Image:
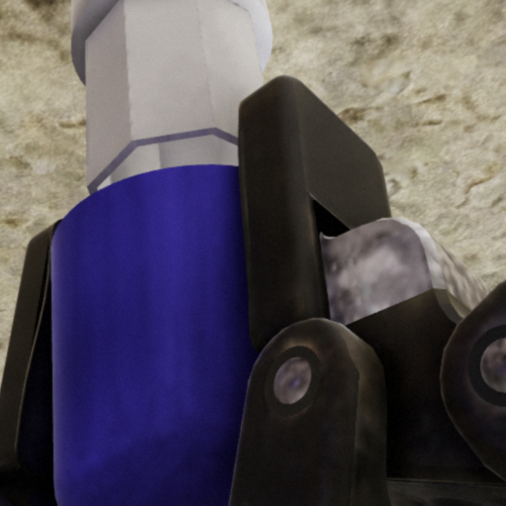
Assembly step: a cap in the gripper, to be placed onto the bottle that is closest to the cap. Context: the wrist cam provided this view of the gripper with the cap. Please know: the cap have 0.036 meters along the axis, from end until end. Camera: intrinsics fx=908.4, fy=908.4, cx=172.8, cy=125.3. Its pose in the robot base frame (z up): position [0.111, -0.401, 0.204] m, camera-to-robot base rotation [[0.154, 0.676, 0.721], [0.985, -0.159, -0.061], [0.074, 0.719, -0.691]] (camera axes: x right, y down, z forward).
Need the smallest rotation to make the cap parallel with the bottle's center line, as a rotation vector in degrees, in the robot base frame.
[0, -5, 0]
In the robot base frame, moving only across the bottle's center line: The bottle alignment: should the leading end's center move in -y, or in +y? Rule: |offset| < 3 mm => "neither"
neither
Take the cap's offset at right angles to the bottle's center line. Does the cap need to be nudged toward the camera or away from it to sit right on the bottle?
Away from it
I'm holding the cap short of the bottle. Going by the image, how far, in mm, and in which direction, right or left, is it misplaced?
1 mm, left
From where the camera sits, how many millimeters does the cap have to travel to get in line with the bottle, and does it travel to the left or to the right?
1 mm, to the right
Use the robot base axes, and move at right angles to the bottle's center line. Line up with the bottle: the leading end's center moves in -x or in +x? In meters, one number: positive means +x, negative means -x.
+0.009
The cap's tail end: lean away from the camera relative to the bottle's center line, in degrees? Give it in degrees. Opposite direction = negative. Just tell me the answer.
+5
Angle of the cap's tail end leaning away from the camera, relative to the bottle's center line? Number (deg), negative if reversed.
+5
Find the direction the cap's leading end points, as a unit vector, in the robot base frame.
[-0.08, 0.00, -1.00]
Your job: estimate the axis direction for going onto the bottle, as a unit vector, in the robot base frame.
[0.00, 0.00, -1.00]
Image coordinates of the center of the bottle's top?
(188, 197)
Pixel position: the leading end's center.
(189, 247)
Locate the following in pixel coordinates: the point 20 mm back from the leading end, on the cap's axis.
(206, 393)
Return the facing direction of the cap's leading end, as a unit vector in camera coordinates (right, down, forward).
[-0.08, -0.77, 0.63]
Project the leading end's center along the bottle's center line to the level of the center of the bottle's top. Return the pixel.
(180, 158)
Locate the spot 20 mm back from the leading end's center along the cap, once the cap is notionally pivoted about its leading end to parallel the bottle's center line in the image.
(204, 387)
